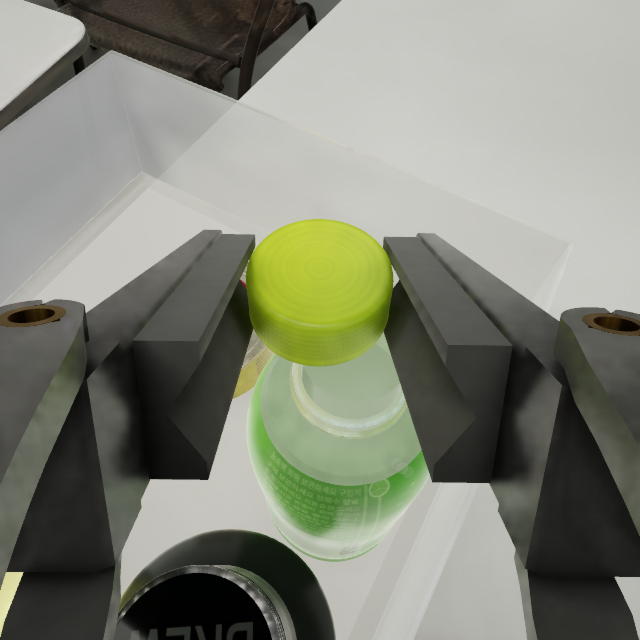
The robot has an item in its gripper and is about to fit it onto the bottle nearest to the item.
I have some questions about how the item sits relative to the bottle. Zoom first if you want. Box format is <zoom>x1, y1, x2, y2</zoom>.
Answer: <zoom>210, 90, 560, 440</zoom>
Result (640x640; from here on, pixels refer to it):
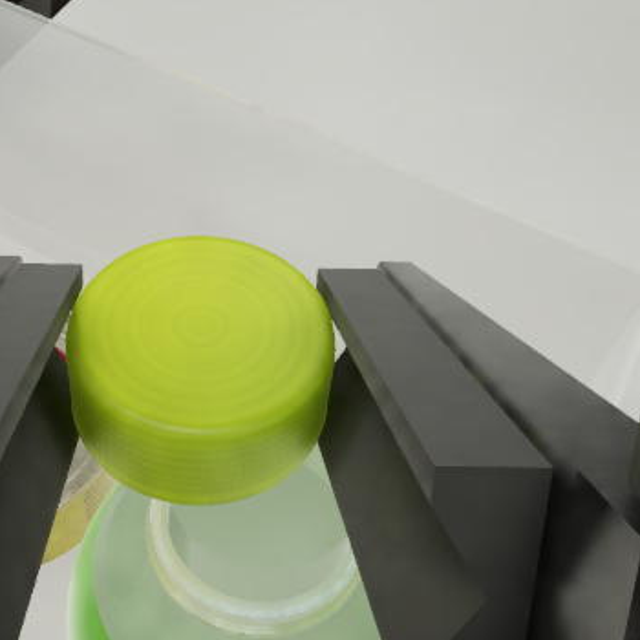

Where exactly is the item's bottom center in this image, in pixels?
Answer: (199, 395)

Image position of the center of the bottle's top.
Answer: (266, 475)

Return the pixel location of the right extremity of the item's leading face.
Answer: (326, 406)

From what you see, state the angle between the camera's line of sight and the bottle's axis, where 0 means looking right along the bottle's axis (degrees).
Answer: 27°

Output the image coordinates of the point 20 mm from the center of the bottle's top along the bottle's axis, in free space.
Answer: (279, 393)

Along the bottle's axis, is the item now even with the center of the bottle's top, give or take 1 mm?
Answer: no

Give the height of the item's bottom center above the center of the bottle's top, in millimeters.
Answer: 11 mm

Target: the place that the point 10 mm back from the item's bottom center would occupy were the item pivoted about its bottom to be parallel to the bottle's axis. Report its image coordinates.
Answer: (200, 348)

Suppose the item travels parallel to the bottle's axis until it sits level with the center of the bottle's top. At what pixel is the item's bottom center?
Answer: (198, 439)

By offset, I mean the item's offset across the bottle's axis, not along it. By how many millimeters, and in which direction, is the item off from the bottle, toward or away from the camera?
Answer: 4 mm away from the camera

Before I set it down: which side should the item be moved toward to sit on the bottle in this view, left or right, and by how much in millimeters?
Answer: Right, 9 millimeters

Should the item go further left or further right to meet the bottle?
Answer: right

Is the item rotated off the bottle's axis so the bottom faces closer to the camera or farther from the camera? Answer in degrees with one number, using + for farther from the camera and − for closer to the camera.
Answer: -5

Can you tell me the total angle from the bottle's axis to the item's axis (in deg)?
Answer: 5°
